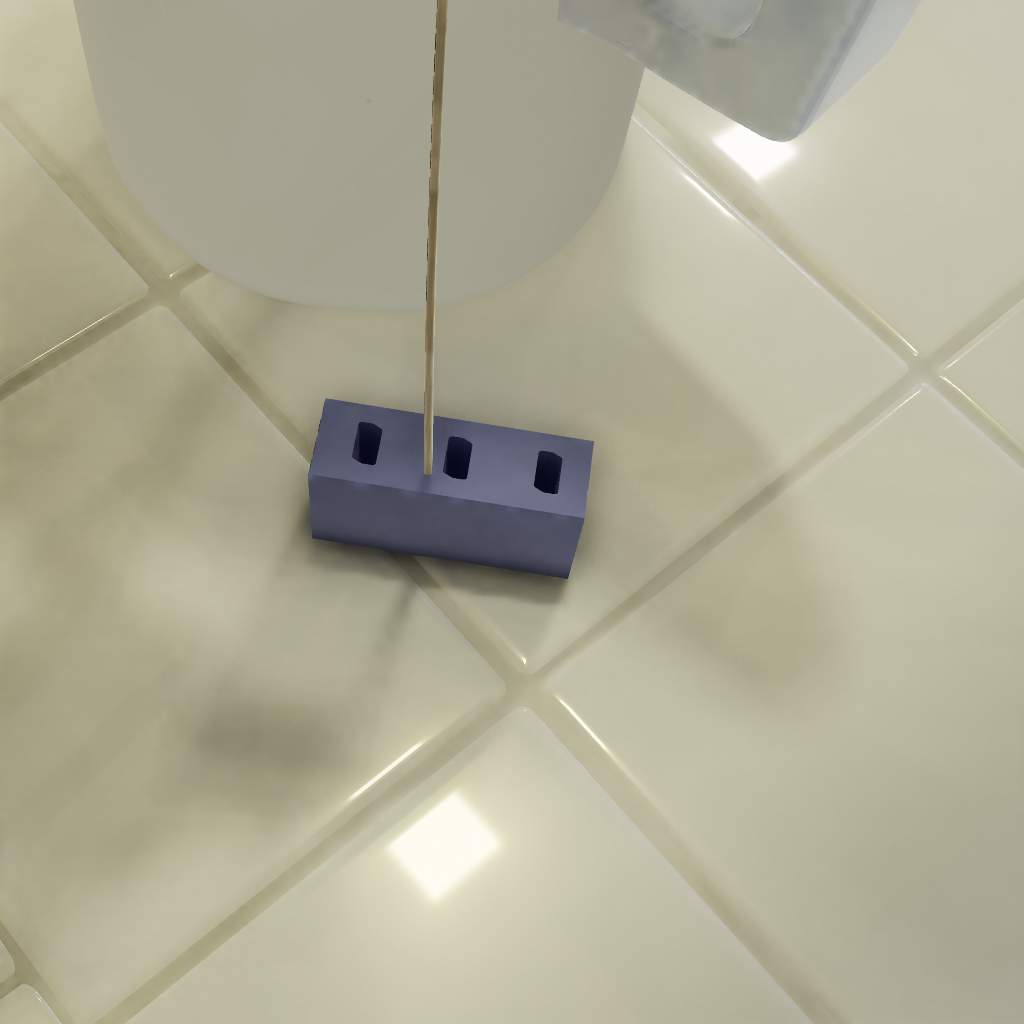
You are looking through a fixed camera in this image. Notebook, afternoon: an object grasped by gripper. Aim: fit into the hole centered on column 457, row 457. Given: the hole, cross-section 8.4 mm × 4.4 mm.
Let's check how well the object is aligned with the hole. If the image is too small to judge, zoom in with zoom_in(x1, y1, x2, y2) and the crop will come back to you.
zoom_in(310, 340, 530, 560)
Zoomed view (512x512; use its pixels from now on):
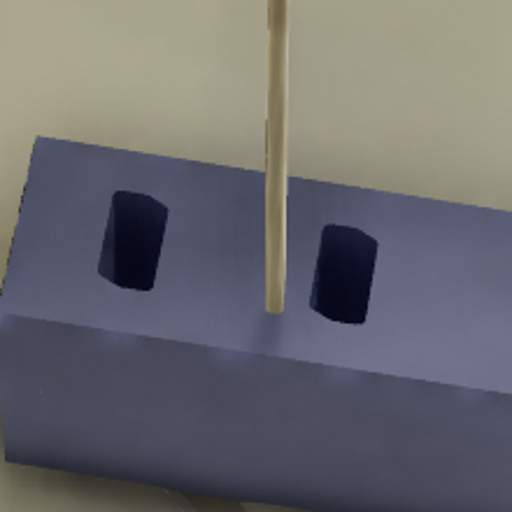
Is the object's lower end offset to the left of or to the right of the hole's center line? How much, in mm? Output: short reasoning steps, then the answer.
Bottom at [275, 286], hole at [344, 274]
Gap along the axis ≈ 5.8 mm
Pushed straight in, it lands at [273, 322]
Its miss has a component of 66.3 px to the left
Scale that way ≈ 13.12 px/mm
Offset = 66.3 / 13.12 = 5.1 mm
Answer: 5.1 mm left
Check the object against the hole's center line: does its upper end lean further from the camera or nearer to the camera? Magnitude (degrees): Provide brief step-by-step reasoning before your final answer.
If it were straight, the object would be seen about 29° from end-on
It's seen about 30° from end-on
Its upper end leans 30 - 29 = 1° further from the camera, so its bottom points nearer to the camera
Answer: 1° further
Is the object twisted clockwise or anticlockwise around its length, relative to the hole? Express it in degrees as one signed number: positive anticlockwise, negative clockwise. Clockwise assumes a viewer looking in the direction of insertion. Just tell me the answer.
6
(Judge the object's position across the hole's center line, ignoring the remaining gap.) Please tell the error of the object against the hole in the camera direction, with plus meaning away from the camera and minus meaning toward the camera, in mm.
-4.8 mm
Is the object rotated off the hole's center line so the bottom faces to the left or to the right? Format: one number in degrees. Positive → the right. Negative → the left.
1
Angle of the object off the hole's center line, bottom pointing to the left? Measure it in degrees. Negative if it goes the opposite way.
-1
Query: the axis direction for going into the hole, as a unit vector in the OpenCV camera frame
[-0.08, 0.45, 0.89]
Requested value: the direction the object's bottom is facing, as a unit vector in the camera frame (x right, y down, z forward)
[-0.08, 0.47, 0.88]
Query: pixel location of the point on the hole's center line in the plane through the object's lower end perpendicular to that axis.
[348, 236]
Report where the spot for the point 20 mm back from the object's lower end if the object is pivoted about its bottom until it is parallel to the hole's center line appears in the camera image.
[286, 147]
